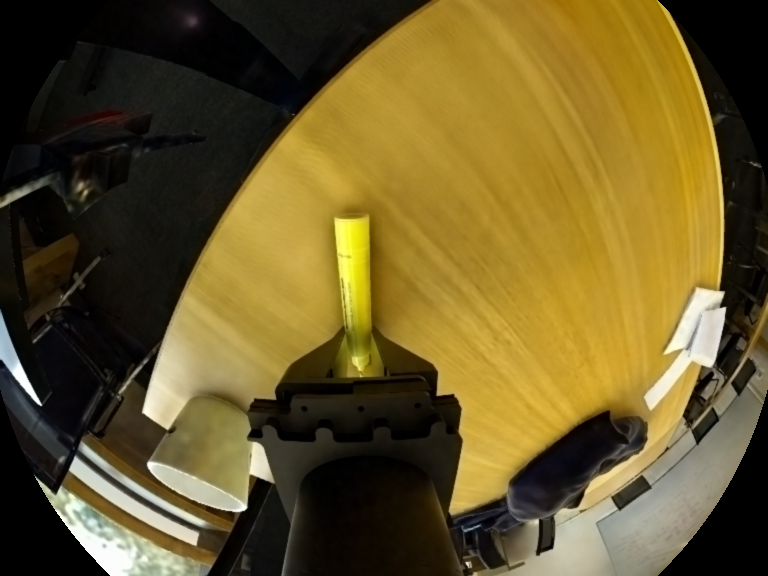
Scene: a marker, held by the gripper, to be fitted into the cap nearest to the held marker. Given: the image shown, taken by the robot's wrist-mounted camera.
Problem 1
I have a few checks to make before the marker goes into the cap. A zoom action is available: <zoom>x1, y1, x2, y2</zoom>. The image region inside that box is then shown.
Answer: <zoom>300, 320, 400, 420</zoom>
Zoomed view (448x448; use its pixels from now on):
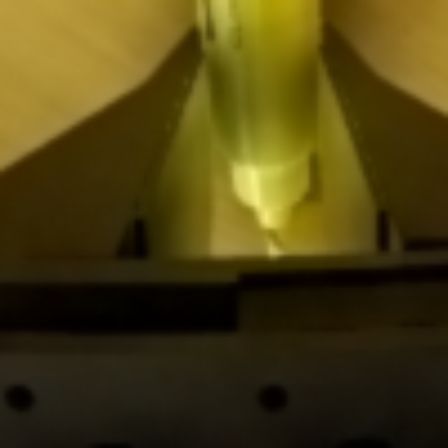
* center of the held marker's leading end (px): (275, 226)
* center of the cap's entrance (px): (315, 226)
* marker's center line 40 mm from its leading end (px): (258, 22)
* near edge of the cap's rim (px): (318, 255)
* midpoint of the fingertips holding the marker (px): (268, 62)
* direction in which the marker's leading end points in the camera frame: [0.01, 0.89, 0.45]
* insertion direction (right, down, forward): [0.01, 0.89, 0.46]
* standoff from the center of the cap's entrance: 0.7 mm
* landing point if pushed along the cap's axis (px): (275, 229)
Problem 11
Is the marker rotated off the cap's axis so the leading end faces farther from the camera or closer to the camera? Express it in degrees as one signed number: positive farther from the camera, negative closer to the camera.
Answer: -1
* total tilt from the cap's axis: 1 degree
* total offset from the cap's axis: 6.4 mm
